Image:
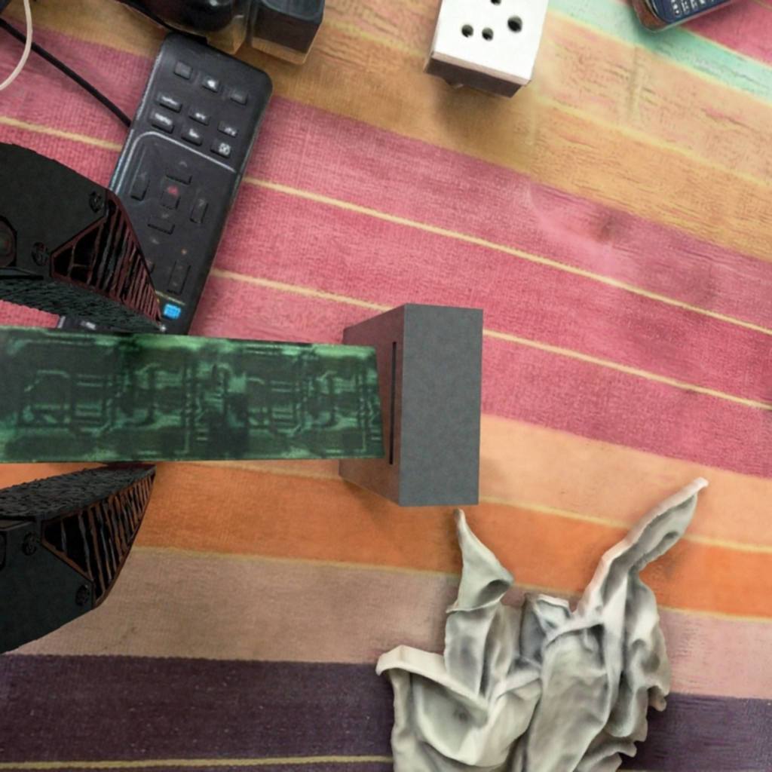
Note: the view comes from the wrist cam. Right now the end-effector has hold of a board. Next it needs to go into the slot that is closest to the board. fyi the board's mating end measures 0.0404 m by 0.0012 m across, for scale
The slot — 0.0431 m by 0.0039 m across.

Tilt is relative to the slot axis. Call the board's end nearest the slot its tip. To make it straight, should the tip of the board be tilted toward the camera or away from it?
The tip should be tilted 5° toward the camera.
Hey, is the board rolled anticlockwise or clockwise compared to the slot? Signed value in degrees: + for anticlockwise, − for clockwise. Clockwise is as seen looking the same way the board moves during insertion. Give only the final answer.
17
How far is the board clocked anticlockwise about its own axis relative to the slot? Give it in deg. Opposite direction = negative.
17
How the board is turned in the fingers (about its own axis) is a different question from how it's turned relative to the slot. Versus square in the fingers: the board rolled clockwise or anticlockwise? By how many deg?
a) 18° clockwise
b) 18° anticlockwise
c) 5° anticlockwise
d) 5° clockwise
b
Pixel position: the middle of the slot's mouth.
(392,402)
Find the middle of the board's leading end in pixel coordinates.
(379,401)
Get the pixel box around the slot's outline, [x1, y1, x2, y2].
[389, 341, 396, 465]
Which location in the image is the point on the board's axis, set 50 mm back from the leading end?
(234,398)
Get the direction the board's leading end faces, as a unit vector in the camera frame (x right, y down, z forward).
[0.92, 0.03, 0.38]
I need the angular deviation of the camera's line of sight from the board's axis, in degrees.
68°
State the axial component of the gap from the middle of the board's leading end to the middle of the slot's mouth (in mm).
4.8 mm
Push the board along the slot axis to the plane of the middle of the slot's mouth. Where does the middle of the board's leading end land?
(392,401)
